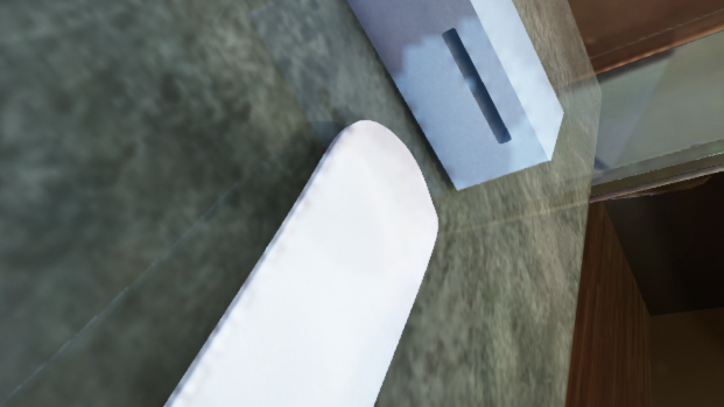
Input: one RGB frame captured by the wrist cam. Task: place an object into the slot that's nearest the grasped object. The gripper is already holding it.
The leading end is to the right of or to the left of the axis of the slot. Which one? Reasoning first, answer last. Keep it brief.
Leading end at (408, 158), slot at (478, 88)
Gap along the axis ≈ 30.2 mm
Pushed straight in, it lands at (440, 114)
Its miss has a component of 36.8 px left
Scale that way ≈ 3.05 px/mm
Offset = 36.8 / 3.05 = 12.1 mm
Final answer: left
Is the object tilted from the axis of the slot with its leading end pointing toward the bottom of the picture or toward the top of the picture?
down
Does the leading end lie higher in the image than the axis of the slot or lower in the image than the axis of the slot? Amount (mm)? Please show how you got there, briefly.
Leading end at (408, 158), slot at (478, 88)
Gap along the axis ≈ 30.2 mm
Pushed straight in, it lands at (440, 114)
Its miss has a component of 30.0 px toward the bottom of the picture
Scale that way ≈ 2.93 px/mm
Offset = 30.0 / 2.93 = 10.2 mm
Final answer: lower, 10.2 mm
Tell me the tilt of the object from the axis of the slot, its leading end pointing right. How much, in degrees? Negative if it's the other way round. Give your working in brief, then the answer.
Leading end at (408, 158)
50 mm back along its center line: (350, 269)
If it were straight, that would be at (321, 275)
The difference has a component of 30.3 px right
At about 4.65 px/mm, that's 30.3 / 4.65 = 6.5 mm
Its tail end leans asin(6.5 / 50) = 7° that way, so its leading end points left
Final answer: -7
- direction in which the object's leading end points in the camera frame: [0.17, -0.48, 0.86]
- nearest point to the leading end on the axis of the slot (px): (450, 130)
